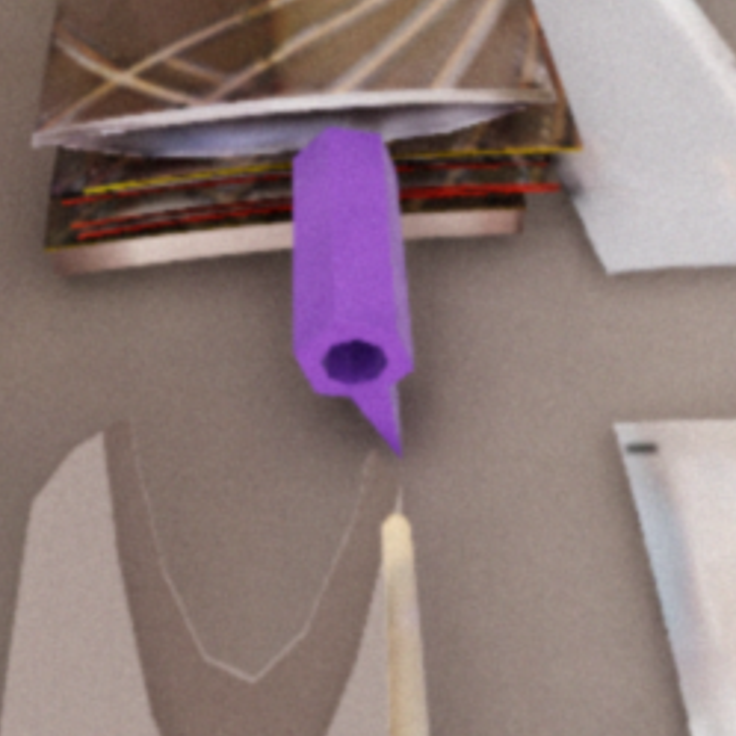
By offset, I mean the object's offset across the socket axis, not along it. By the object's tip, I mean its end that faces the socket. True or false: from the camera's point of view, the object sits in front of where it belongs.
True
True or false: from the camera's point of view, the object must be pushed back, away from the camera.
True
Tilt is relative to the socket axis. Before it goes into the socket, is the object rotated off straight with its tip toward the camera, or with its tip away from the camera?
It's rotated with its tip away from the camera.
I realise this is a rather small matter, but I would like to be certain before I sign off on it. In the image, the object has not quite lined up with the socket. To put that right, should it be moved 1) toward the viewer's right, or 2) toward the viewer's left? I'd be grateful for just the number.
2
